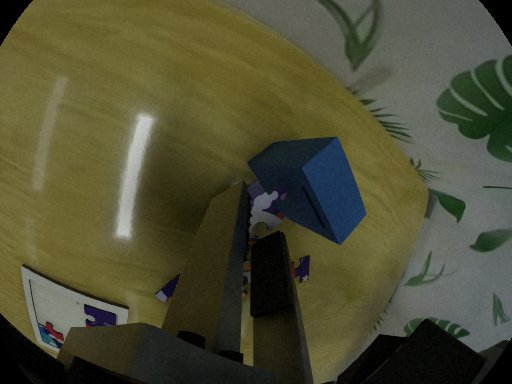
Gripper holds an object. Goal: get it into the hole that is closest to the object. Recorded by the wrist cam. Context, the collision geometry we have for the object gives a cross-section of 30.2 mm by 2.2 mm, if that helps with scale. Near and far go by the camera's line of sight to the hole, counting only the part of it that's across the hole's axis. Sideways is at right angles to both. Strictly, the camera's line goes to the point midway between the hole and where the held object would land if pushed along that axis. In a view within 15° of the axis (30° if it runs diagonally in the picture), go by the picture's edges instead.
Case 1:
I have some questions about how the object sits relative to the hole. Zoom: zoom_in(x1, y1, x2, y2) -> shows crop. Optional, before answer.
zoom_in(230, 120, 370, 260)
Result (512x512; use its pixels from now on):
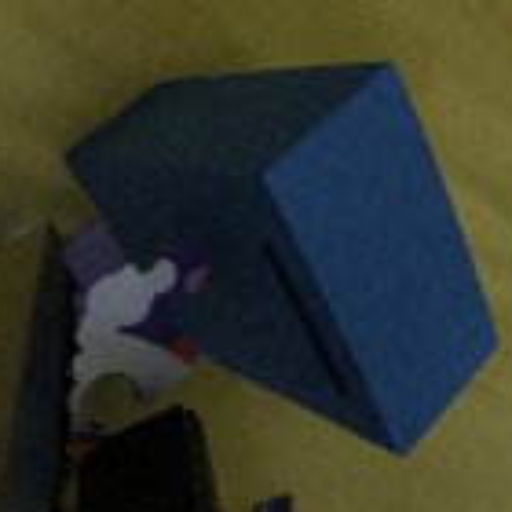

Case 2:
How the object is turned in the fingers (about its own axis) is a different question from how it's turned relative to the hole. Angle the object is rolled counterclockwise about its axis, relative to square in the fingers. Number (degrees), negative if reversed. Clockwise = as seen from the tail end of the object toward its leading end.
-0.1

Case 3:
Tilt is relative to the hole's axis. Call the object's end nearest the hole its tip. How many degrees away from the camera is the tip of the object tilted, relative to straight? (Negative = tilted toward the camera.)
-4.8°

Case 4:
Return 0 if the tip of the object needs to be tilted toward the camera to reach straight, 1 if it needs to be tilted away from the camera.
1

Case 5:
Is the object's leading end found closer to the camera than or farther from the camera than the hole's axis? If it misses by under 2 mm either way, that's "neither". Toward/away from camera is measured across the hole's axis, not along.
Farther

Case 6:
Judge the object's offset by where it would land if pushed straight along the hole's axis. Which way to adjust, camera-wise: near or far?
Near.

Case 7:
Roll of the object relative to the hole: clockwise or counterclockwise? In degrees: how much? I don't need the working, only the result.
1.9 deg clockwise

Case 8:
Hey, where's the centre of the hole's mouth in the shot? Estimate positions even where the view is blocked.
(307,322)

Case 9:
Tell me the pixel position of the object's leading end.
(200,248)

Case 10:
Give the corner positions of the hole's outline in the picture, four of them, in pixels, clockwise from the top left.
(254,237), (271,240), (351,397), (336,390)

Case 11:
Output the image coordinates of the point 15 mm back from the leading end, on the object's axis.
(128,311)

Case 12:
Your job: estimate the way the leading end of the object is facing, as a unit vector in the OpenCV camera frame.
[0.76, -0.64, 0.14]

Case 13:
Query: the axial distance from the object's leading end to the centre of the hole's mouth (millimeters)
3.2

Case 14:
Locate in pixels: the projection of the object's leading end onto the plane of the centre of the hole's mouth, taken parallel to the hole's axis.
(215,235)
